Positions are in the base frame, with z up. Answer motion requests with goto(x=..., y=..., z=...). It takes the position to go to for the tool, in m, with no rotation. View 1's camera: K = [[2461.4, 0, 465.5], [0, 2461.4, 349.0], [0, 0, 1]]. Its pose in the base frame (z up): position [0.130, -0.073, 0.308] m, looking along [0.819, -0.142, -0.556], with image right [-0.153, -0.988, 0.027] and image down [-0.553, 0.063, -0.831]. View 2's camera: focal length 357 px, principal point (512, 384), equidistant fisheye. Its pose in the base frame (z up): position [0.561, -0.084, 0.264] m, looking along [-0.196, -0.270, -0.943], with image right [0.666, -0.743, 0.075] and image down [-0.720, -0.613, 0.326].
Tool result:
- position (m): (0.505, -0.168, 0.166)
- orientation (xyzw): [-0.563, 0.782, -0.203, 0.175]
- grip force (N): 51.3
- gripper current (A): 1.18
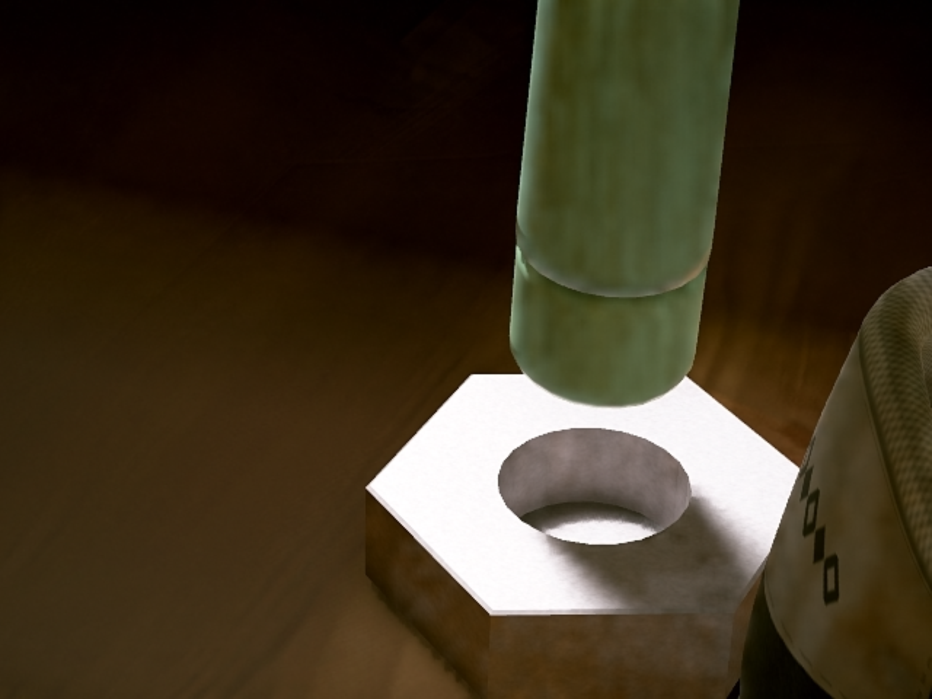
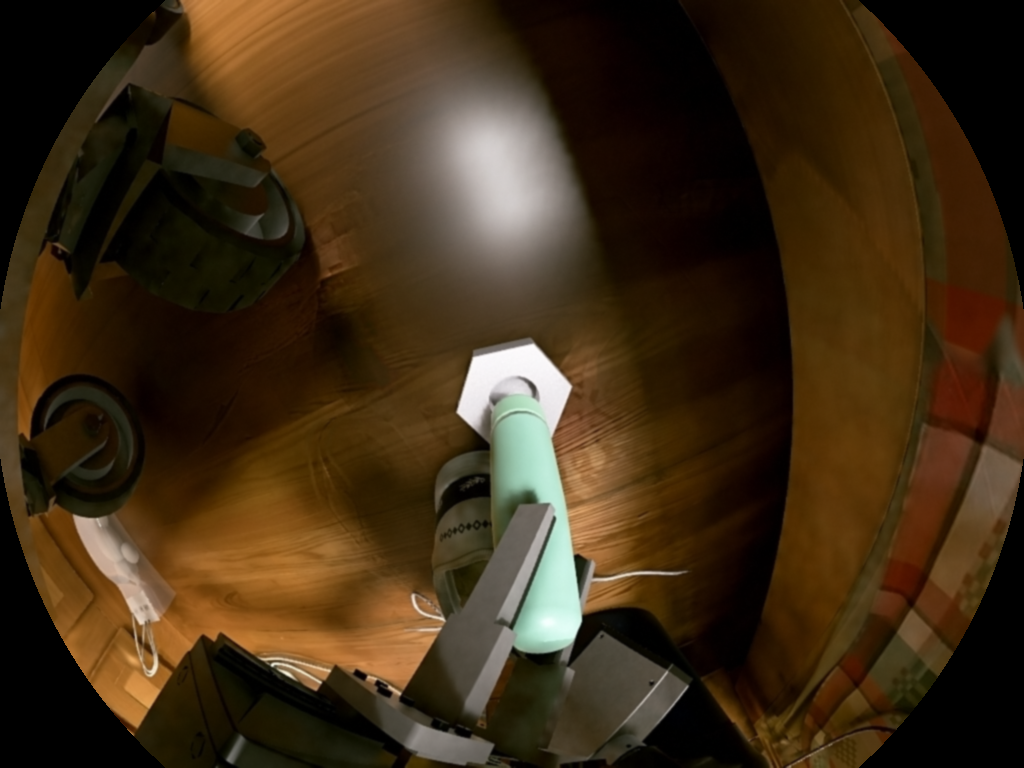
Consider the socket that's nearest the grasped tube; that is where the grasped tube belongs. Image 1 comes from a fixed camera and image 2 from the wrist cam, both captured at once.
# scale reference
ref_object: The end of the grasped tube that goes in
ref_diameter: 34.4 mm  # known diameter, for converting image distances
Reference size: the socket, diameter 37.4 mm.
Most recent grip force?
51.3 N
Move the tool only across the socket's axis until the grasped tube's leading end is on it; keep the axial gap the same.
goto(x=0.505, y=-0.168, z=0.166)
